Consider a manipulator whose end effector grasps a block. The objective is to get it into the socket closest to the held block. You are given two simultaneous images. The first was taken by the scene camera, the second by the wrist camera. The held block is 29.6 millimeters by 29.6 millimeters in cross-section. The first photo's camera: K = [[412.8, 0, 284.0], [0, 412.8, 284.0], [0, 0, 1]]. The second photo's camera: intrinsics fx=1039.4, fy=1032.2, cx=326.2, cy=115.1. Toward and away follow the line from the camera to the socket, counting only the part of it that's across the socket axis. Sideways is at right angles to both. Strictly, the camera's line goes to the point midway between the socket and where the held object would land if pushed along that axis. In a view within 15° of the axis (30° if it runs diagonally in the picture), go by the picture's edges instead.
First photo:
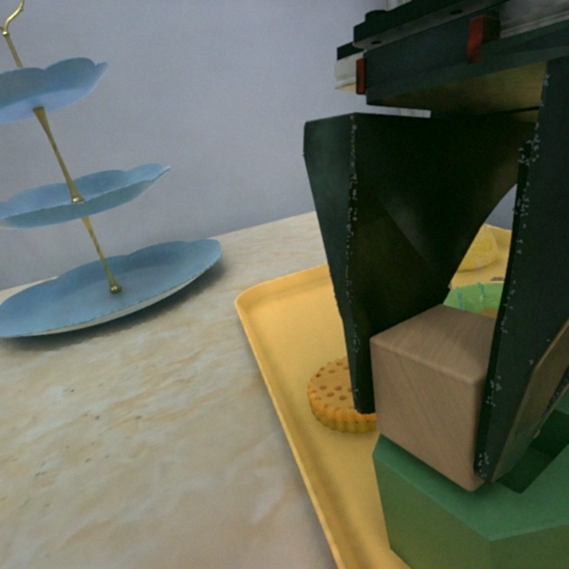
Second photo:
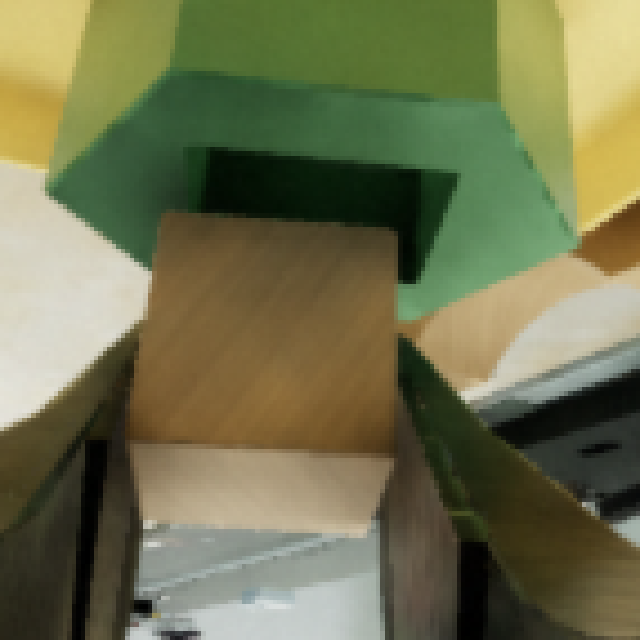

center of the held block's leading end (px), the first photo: [454, 432]
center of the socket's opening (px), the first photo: [494, 426]
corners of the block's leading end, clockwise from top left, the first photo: [375, 431], [442, 388], [541, 434], [471, 495]
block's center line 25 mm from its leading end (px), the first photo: [453, 350]
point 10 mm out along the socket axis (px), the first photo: [492, 396]
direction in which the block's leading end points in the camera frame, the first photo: [0.14, 0.94, 0.32]
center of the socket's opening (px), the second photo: [313, 222]
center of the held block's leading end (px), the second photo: [275, 275]
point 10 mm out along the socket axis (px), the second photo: [306, 294]
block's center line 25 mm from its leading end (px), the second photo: [260, 456]
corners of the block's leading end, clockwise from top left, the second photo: [160, 207], [398, 225], [371, 331], [170, 317]
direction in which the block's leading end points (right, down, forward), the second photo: [0.04, -0.78, 0.62]
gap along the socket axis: 2.7 mm
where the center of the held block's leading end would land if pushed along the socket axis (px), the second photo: [277, 256]
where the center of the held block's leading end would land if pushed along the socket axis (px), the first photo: [455, 440]
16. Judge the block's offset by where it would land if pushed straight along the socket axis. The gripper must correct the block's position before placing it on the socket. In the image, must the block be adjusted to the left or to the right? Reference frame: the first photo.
To the right
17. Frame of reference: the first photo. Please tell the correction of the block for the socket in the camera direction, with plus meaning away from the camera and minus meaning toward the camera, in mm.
+6.6 mm
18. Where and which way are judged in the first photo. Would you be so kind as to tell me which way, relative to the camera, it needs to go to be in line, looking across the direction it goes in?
Away from the camera
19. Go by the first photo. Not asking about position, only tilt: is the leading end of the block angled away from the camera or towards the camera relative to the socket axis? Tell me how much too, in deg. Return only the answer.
towards, 3 degrees
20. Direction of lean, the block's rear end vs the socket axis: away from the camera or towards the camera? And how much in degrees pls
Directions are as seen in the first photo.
away, 3 degrees
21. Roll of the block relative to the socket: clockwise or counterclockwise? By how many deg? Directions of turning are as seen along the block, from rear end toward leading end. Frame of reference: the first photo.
counterclockwise, 1 degree
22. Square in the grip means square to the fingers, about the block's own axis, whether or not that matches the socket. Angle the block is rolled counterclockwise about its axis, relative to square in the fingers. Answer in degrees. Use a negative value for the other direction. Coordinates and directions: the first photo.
-1
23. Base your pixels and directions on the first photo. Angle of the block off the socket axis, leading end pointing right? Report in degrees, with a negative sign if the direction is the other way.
-4
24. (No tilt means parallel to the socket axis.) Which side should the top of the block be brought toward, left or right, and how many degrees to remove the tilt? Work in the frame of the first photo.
Left, 4°
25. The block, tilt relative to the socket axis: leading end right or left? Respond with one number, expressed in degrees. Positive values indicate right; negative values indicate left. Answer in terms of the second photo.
-1
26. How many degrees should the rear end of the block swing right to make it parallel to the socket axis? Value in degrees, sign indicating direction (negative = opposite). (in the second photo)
-1
